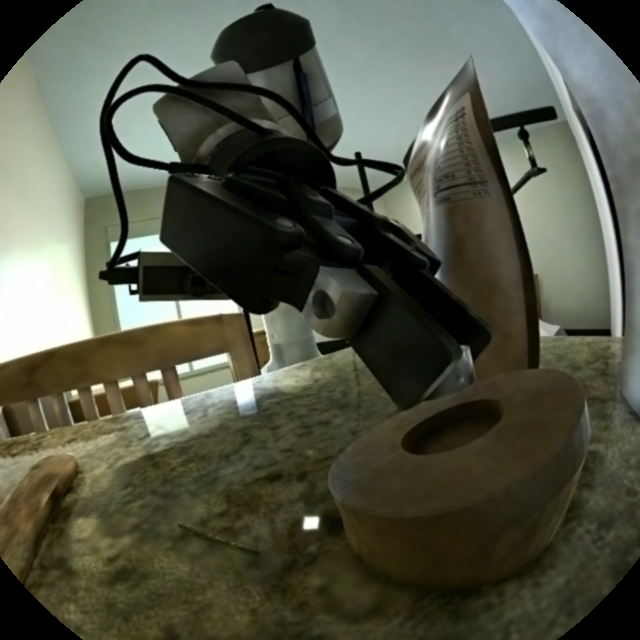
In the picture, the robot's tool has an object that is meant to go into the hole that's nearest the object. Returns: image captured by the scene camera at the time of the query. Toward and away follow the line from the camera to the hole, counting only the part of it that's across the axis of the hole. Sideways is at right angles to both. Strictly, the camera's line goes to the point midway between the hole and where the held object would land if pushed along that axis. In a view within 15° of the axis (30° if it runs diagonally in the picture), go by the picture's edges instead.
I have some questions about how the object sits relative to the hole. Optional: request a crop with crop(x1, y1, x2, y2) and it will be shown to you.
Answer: crop(320, 280, 530, 490)
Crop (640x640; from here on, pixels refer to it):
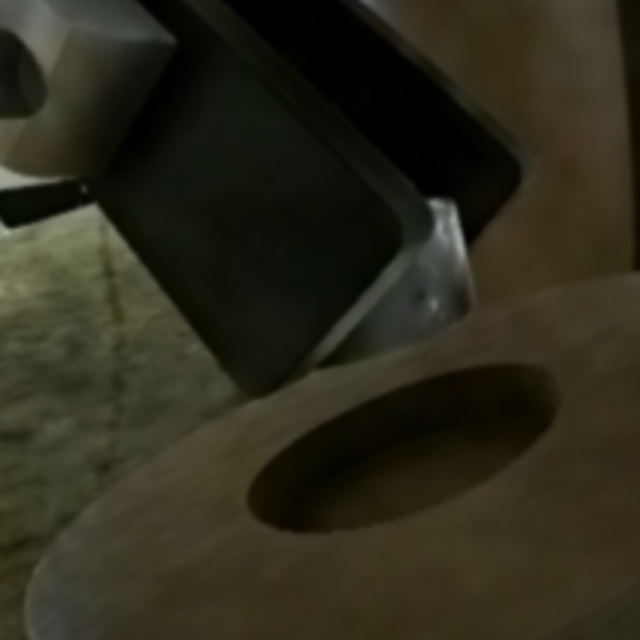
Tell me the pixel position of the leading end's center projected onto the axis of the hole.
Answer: (369, 342)
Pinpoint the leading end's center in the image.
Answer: (344, 337)
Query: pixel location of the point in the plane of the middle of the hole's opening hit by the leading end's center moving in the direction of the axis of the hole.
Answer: (377, 429)
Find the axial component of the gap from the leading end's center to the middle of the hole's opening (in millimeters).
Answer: 10.9 mm
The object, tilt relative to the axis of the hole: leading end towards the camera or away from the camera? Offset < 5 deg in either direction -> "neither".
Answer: neither
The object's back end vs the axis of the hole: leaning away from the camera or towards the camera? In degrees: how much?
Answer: away, 4 deg
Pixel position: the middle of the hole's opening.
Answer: (402, 440)
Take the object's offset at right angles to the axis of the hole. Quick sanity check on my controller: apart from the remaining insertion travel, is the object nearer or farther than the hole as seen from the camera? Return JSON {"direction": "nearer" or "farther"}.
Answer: {"direction": "farther"}
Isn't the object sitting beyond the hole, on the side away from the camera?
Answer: Yes
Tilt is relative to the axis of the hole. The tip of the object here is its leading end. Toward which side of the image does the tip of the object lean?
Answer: Left
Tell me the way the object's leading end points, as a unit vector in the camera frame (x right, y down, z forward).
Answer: [0.21, 0.96, -0.17]
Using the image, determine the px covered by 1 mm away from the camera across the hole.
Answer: 3.6
